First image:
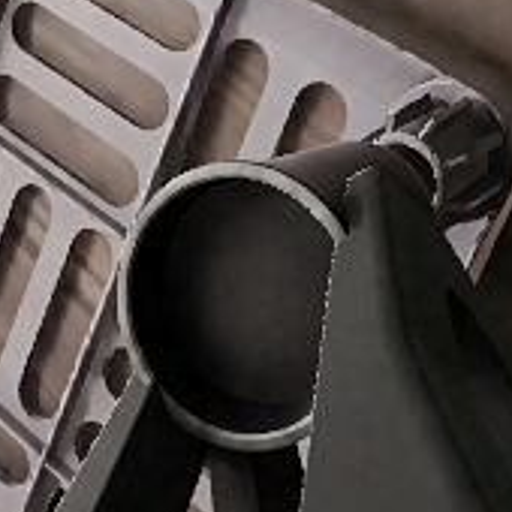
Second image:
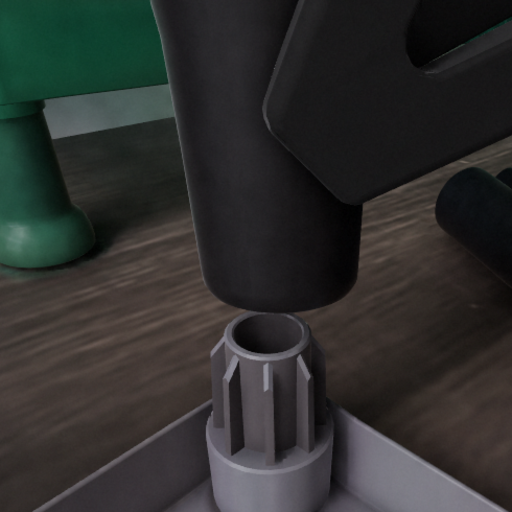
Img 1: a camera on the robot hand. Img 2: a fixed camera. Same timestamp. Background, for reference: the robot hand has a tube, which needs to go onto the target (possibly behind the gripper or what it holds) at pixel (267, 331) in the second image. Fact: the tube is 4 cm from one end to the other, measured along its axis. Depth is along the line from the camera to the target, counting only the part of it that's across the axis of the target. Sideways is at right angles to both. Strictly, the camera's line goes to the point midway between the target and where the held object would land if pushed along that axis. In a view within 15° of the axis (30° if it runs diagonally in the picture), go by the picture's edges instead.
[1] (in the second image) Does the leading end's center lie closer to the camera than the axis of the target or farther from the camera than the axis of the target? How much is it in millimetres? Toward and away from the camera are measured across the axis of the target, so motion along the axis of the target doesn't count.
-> Closer, 2.7 mm
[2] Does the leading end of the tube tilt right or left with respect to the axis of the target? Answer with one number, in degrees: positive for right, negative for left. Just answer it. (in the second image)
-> 1
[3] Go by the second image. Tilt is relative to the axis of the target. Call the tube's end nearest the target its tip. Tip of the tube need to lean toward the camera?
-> No
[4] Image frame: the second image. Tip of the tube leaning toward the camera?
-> Yes
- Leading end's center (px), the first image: (359, 221)
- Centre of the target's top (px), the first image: (400, 181)
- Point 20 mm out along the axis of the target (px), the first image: (341, 216)
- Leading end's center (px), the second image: (281, 282)
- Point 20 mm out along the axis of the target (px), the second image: (262, 216)
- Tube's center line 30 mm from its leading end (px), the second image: (271, 49)
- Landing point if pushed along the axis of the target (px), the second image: (283, 341)
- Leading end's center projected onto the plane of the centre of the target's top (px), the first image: (390, 202)
